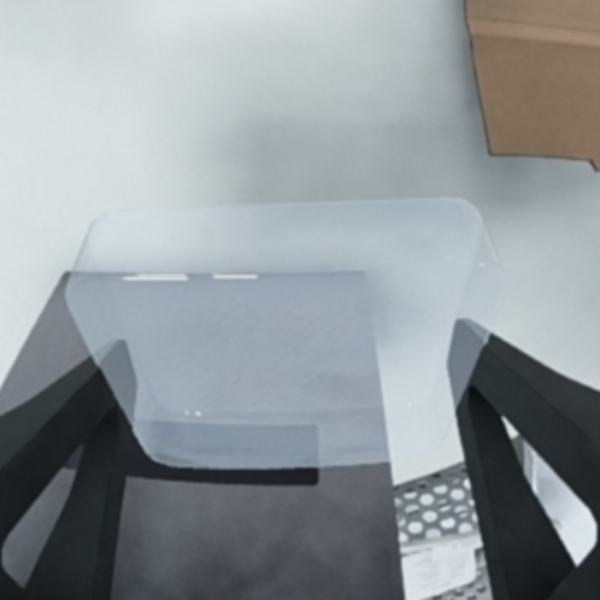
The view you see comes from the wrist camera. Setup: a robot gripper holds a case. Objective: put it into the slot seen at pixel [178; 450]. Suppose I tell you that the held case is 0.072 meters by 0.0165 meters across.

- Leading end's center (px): [294, 440]
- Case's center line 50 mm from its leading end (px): [287, 322]
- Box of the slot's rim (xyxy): [43, 411, 318, 485]
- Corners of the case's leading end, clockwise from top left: [173, 413], [414, 404], [424, 459], [166, 467]
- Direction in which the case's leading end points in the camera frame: [0.02, 0.80, 0.60]
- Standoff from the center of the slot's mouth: 0.6 cm
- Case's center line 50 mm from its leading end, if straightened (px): [283, 294]
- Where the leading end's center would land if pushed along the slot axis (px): [295, 453]

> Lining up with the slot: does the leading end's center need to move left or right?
Left

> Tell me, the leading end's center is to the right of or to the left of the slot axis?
Right

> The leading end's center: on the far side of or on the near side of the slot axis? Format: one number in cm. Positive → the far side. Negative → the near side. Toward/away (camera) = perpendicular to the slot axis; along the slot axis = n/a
-0.8

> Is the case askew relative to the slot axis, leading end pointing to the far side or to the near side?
Far side

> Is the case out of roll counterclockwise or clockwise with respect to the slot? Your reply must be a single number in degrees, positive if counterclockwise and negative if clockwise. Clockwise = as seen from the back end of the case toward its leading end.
2

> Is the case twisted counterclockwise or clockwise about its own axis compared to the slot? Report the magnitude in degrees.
Counterclockwise, 2 degrees

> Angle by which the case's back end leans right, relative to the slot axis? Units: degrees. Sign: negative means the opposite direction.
-1

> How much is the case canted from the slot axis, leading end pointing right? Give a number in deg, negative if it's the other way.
1
